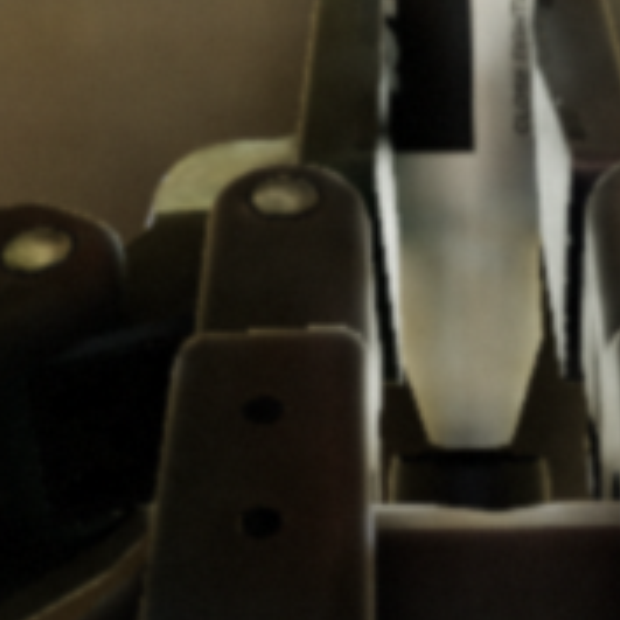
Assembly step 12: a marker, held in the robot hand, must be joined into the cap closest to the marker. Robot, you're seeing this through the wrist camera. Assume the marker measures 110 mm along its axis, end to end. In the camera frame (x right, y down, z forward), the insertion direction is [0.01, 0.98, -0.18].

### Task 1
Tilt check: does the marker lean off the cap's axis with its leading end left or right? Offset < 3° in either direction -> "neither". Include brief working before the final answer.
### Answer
Leading end at (470, 439)
30 mm back along its center line: (463, 134)
If it were straight, that would be at (464, 136)
The difference has a component of 1.7 px left
At about 9.98 px/mm, that's 1.7 / 9.98 = 0.2 mm
Its back end leans asin(0.2 / 30) = 0° that way
=> neither
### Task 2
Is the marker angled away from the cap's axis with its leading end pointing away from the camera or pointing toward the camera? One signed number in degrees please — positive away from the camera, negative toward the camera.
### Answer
8
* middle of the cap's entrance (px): (468, 461)
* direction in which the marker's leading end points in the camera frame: [0.02, 1.00, -0.05]
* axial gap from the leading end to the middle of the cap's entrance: 1.9 mm
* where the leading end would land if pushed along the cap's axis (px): (470, 459)
